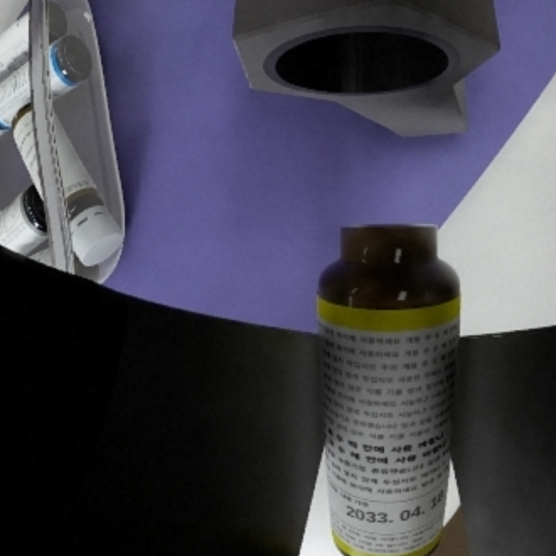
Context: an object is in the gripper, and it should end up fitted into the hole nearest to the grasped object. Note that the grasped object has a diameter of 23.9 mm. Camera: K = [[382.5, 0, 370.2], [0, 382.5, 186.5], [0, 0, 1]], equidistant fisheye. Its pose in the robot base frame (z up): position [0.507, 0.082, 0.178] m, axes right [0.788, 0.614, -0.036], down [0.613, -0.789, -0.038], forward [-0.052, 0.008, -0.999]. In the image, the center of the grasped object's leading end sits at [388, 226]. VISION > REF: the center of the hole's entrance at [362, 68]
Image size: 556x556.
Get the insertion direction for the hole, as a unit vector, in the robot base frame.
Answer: [-0.64, 0.76, 0.00]
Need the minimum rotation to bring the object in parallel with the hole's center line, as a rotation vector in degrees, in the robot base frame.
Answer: [0, 0, 2]
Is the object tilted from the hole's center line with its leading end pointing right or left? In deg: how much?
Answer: right, 2°
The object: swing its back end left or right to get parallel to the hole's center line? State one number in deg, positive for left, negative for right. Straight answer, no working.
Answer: -2
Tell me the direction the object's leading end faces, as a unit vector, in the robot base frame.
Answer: [-0.62, 0.78, -0.01]
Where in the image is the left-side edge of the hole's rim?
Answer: [277, 74]
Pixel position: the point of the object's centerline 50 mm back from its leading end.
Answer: [387, 474]
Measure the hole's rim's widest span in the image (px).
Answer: 174 px
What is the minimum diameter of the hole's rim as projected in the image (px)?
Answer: 61 px
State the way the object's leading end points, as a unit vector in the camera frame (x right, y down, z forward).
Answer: [-0.01, -1.00, 0.05]
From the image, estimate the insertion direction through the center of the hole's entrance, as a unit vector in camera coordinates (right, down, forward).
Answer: [-0.04, -1.00, 0.04]
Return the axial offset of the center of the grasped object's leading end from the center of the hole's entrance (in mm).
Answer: 26.3 mm
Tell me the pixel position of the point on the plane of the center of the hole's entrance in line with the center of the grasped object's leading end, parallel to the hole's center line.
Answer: [381, 71]
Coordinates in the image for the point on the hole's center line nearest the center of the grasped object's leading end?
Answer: [368, 227]
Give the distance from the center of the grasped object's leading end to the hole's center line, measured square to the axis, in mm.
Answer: 3.7 mm
